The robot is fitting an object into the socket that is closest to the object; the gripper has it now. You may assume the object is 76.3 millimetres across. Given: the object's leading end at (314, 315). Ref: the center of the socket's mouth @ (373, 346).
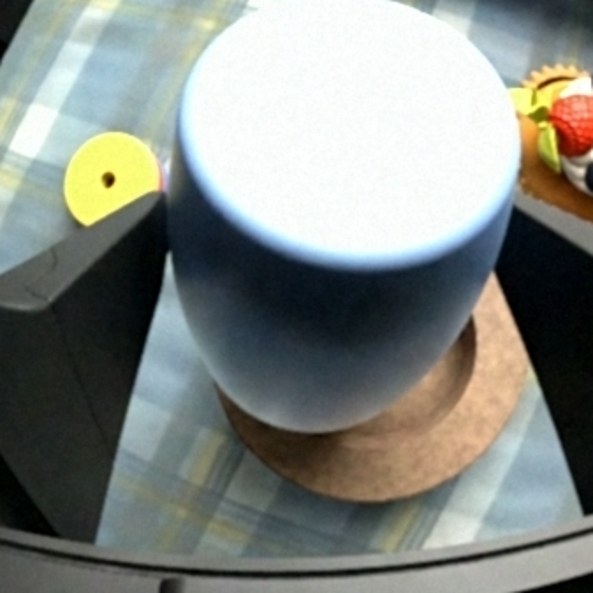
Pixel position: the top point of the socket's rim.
(371, 241)

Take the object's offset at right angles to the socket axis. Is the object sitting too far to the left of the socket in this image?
Yes

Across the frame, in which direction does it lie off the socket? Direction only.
left

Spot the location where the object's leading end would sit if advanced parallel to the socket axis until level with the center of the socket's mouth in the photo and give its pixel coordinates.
(317, 314)

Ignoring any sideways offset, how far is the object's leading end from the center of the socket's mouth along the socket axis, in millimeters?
Unclear from nearly end-on: probably 7 to 27 mm. A side view would help.

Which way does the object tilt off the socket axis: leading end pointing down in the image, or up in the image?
down

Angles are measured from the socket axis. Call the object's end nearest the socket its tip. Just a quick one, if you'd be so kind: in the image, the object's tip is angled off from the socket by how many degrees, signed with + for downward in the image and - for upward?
+17°

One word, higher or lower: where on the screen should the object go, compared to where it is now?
lower

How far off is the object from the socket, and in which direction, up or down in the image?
11.9 mm up

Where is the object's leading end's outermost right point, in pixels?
(429, 315)

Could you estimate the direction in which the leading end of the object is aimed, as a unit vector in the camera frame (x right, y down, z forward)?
[-0.01, 0.51, 0.86]
